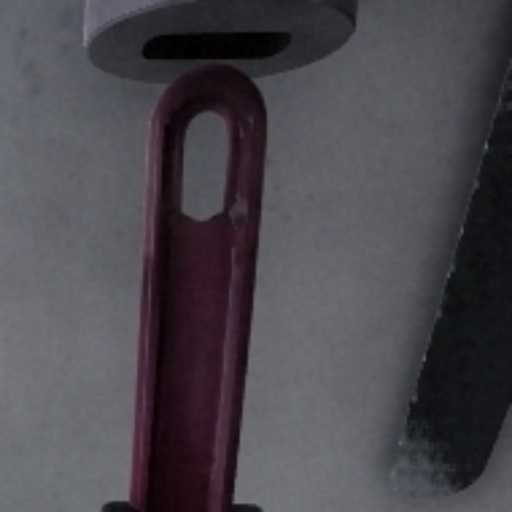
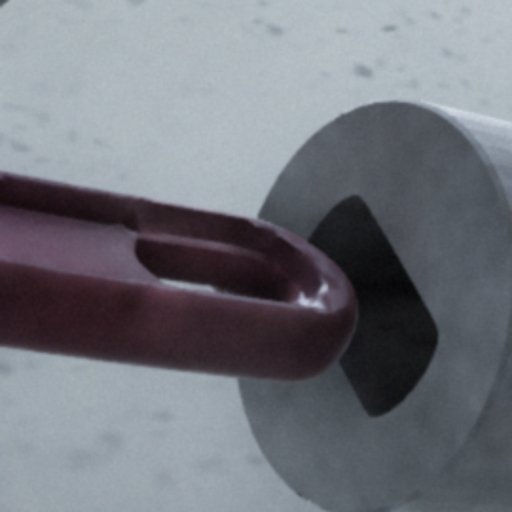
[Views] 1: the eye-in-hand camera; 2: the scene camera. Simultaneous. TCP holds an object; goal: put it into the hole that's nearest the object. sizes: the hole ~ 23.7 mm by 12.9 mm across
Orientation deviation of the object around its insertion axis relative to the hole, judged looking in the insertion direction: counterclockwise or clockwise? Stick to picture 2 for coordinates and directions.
counterclockwise
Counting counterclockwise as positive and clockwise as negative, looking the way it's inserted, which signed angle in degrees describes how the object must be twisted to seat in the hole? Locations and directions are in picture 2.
-8°
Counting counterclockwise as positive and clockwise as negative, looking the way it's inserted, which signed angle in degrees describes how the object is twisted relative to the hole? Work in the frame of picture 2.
8°
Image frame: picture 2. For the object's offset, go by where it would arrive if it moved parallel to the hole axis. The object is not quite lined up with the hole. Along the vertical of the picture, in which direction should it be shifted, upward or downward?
Upward
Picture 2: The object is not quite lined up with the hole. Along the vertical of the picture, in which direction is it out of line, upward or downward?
Downward
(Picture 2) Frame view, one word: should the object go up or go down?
up
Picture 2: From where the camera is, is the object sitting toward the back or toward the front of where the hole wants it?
back
